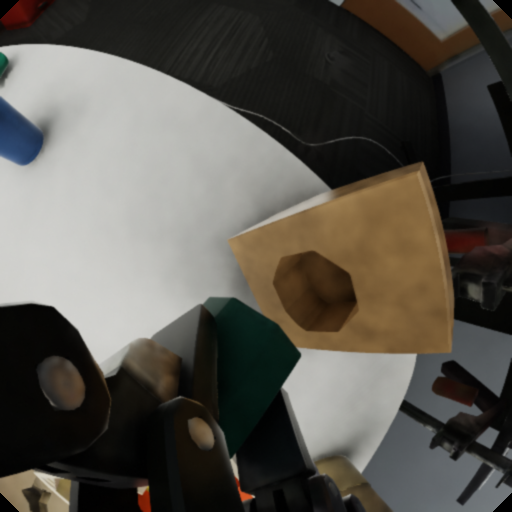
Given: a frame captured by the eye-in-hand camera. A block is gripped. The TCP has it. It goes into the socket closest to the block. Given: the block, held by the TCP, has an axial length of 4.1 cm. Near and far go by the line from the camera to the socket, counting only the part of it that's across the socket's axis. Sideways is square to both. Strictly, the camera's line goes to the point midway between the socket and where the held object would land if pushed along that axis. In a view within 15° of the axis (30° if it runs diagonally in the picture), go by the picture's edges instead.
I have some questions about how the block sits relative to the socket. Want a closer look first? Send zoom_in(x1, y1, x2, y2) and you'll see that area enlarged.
zoom_in(190, 200, 440, 450)
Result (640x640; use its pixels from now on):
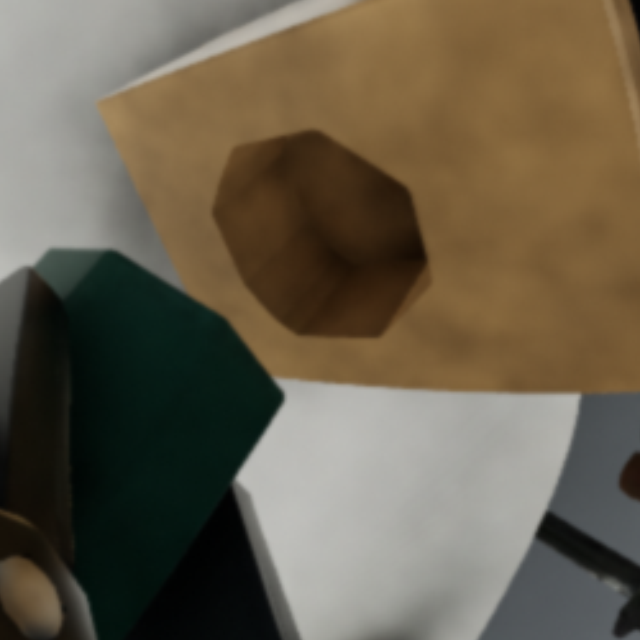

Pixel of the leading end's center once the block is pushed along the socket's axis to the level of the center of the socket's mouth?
(275, 236)

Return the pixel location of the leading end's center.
(167, 339)

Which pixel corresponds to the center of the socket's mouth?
(314, 249)

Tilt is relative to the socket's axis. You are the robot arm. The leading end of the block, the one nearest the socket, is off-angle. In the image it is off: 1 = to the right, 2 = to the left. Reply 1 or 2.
2

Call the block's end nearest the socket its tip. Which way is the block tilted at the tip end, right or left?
Left

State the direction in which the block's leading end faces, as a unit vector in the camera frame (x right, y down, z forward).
[0.56, -0.62, 0.55]

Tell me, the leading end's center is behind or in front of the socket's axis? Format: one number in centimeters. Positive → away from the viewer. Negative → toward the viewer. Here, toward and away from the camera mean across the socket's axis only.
0.43

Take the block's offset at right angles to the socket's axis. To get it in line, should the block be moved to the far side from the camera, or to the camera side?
To the camera side, 4.3 mm.

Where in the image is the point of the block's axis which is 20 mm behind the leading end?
(81, 450)

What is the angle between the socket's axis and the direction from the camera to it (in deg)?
45°

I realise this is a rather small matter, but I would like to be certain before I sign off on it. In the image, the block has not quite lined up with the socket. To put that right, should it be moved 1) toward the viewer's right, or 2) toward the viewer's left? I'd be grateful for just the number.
1

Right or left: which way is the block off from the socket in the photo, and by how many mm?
Left, 6.3 mm

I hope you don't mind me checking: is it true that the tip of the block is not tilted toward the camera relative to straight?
No

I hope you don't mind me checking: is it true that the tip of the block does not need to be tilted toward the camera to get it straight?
Yes
